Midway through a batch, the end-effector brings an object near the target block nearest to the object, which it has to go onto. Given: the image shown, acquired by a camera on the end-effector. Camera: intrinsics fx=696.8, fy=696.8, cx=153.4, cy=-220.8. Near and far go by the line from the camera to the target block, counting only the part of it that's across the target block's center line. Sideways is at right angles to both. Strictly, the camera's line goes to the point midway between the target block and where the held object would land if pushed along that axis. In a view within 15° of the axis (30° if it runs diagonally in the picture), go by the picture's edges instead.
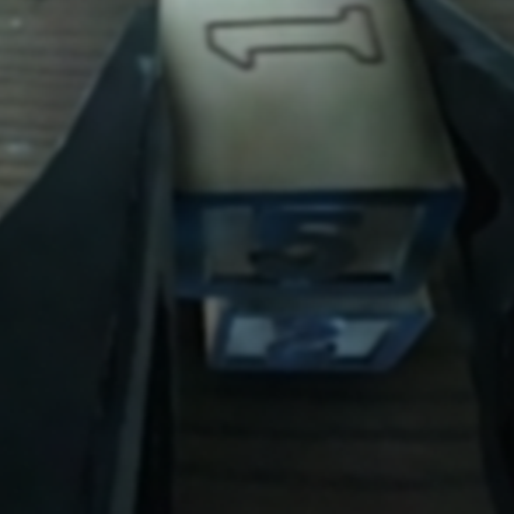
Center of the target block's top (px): [309, 191]
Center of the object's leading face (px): [279, 171]
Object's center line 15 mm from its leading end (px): [285, 117]
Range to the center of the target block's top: 12.6 cm
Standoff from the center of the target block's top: 11.2 mm
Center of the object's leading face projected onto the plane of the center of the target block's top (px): [270, 204]
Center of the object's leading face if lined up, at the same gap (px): [321, 158]

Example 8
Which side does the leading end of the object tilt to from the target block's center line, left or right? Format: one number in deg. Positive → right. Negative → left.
4

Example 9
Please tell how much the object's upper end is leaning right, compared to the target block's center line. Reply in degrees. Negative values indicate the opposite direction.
-4

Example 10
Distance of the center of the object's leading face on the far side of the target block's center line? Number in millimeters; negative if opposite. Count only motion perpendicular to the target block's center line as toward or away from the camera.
-4.4

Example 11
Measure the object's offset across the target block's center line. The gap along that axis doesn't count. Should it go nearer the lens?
No
